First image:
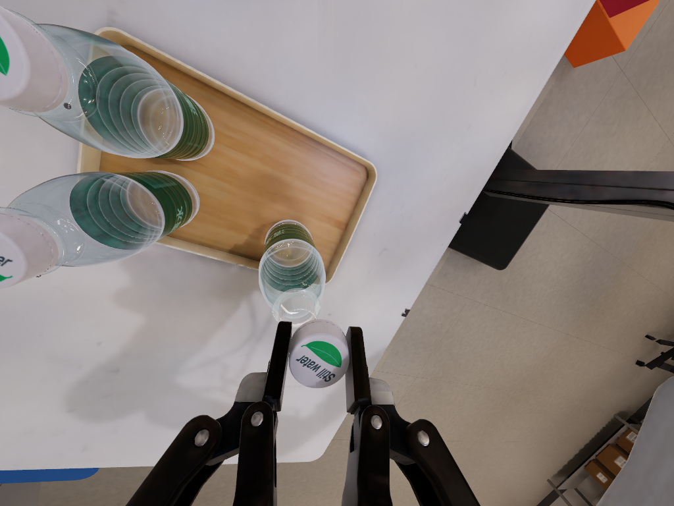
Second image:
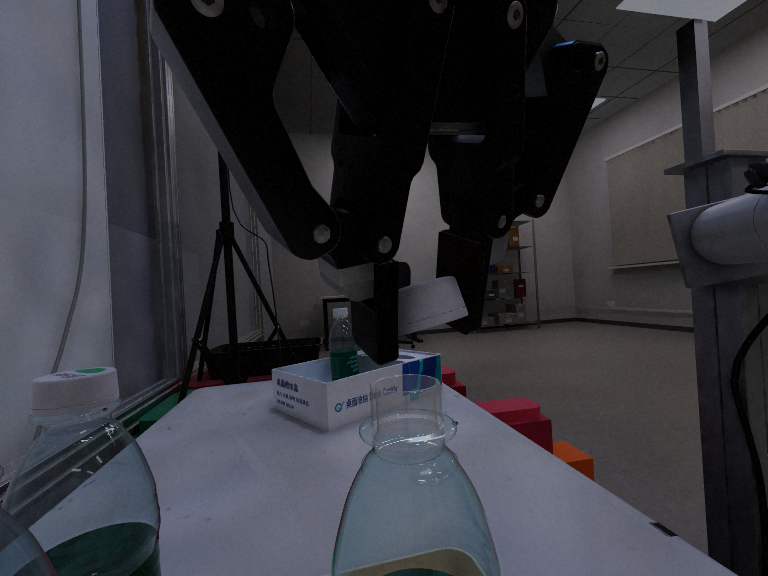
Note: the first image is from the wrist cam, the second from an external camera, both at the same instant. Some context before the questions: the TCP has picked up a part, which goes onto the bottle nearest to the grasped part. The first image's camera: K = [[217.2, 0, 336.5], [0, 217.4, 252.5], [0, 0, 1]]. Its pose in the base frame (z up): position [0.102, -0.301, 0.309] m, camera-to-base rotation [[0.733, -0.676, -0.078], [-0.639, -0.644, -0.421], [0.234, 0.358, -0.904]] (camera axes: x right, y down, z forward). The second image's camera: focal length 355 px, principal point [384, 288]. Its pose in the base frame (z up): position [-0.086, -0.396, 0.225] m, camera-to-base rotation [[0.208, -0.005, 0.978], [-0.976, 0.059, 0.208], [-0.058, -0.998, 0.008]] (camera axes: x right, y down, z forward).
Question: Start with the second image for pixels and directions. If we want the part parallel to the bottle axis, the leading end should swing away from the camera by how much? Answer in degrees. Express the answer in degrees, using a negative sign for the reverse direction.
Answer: +5
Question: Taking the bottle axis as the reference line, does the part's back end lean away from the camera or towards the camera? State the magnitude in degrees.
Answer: Away, 5°
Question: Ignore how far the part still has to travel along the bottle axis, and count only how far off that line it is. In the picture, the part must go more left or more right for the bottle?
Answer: More left
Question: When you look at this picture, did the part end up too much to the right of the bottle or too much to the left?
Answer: right
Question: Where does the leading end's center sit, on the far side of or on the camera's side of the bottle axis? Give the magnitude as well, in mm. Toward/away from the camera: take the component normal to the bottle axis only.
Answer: Far side, 5.6 mm
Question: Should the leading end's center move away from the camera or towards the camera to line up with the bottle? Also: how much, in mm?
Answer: Towards, 5.6 mm
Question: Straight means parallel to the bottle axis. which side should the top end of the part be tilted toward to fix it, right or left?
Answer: right
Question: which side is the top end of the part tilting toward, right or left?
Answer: left
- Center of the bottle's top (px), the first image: [298, 324]
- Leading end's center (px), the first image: [318, 345]
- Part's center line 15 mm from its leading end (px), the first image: [319, 361]
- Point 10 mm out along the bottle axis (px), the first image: [299, 335]
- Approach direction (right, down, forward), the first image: [-0.23, -0.36, 0.90]
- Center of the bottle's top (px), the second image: [404, 382]
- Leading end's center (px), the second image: [425, 327]
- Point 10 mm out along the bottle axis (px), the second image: [403, 354]
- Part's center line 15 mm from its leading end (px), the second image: [414, 289]
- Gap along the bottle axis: 18.8 mm
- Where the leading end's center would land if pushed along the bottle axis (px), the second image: [428, 377]
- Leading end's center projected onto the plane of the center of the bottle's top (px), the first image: [314, 324]
